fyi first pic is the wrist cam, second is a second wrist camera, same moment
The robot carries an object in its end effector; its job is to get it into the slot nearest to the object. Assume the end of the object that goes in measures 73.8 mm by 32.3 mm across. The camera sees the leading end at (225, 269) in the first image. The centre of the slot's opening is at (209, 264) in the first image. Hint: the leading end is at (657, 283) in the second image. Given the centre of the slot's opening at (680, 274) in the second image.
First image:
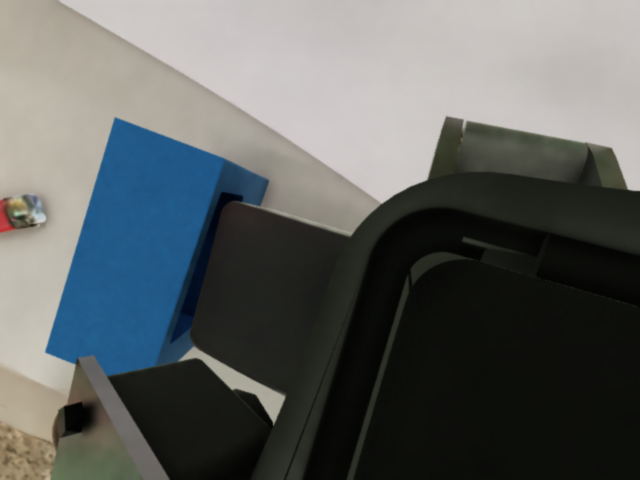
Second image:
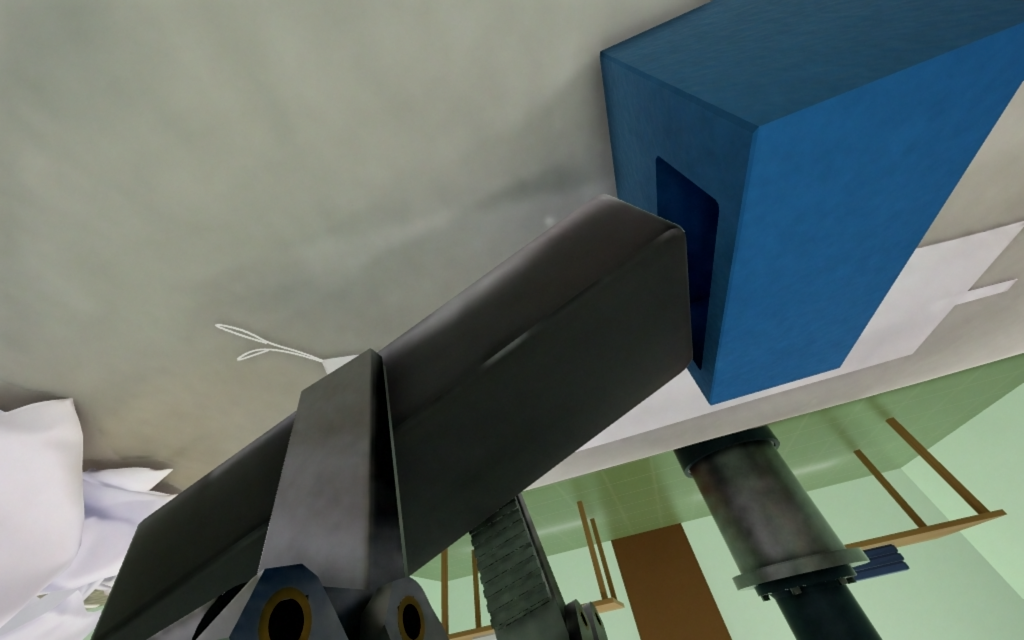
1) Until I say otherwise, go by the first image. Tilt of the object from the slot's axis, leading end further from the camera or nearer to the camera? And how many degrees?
Further, 19°
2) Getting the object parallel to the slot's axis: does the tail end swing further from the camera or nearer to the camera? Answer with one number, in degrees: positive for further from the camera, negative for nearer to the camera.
19
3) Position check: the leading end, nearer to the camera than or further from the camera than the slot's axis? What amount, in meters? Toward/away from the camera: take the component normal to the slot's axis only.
0.000 m
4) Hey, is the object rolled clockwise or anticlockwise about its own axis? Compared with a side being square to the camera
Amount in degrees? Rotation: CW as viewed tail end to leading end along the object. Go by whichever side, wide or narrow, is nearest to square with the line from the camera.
Anticlockwise, 18°
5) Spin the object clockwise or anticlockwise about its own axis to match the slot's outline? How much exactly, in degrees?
0°
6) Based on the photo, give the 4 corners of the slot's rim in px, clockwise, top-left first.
(221, 191), (244, 195), (201, 320), (168, 345)
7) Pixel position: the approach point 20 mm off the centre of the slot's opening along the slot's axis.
(245, 278)
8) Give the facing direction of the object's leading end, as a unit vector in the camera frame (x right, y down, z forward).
[-0.89, -0.29, 0.34]
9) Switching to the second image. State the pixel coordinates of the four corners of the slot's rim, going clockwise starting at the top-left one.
(655, 150), (720, 203), (701, 372), (660, 311)
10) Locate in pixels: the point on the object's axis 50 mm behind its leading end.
(544, 365)
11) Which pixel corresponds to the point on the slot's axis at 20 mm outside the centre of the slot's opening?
(625, 293)
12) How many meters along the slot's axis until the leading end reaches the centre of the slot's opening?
0.009 m
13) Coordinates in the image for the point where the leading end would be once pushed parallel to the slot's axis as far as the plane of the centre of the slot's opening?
(681, 275)
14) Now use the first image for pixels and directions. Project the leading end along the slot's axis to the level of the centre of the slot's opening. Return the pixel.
(209, 264)
